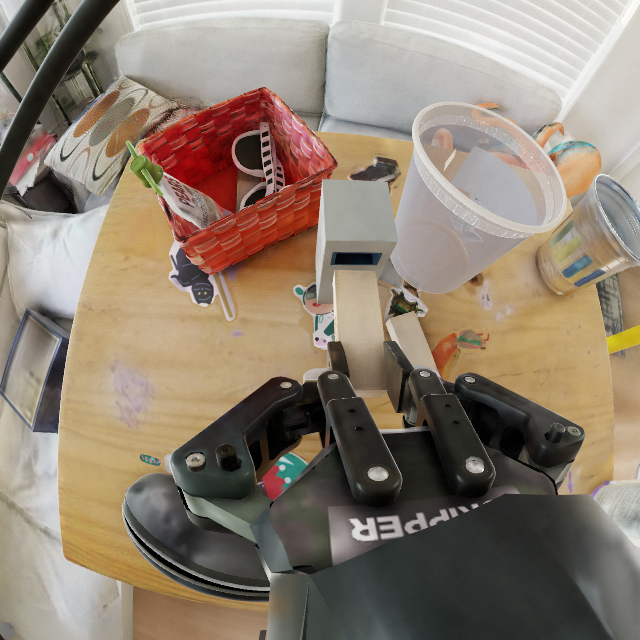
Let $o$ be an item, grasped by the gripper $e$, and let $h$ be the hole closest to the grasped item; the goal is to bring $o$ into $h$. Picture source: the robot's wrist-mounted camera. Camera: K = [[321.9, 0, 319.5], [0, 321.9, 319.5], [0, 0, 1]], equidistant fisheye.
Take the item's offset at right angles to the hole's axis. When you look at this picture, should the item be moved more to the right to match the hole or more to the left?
right

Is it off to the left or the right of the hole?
left

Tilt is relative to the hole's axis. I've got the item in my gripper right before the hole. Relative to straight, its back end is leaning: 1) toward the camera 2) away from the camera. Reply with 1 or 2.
1
